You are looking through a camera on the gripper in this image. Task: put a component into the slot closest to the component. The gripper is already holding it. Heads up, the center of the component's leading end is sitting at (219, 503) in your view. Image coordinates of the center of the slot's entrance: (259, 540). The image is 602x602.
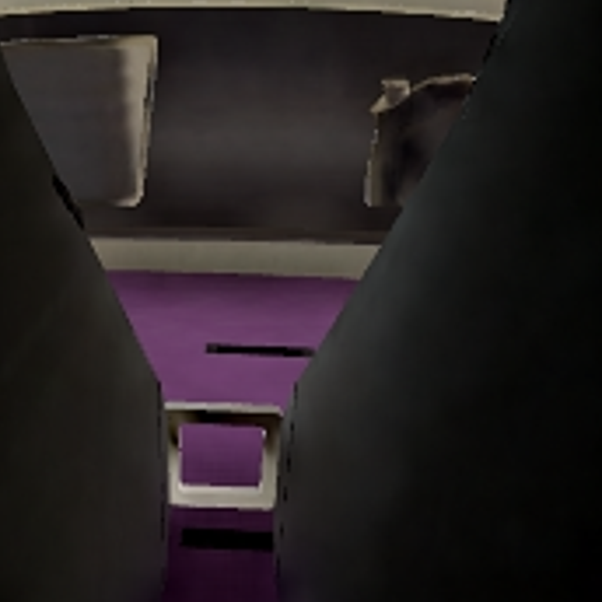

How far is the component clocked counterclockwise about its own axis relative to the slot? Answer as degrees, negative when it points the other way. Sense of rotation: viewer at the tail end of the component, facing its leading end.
+1
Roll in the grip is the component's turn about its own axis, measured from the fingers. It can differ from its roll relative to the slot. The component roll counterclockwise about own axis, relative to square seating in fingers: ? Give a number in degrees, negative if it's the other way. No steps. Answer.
-1
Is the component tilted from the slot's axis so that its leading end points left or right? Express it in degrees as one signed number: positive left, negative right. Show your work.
Leading end at (219, 503)
10 mm back along its center line: (222, 432)
If it were straight, that would be at (221, 433)
The difference has a component of 0.4 px right
At about 8.77 px/mm, that's 0.4 / 8.77 = 0.0 mm
Its tail end leans asin(0.0 / 10) = 0° that way
Answer: 0
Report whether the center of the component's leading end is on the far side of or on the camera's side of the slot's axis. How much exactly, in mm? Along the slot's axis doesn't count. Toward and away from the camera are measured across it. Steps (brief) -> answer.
Leading end at (219, 503), slot at (259, 540)
Gap along the axis ≈ 3.1 mm
Pushed straight in, it lands at (218, 523)
Its miss has a component of 15.5 px away from the camera
Scale that way ≈ 5.25 px/mm
Offset = 15.5 / 5.25 = 3.0 mm
Answer: 3.0 mm to the far side
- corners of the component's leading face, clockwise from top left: (163, 496), (275, 501), (276, 509), (162, 504)
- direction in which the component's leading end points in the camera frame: [0.00, 0.89, 0.46]
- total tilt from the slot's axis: 2°
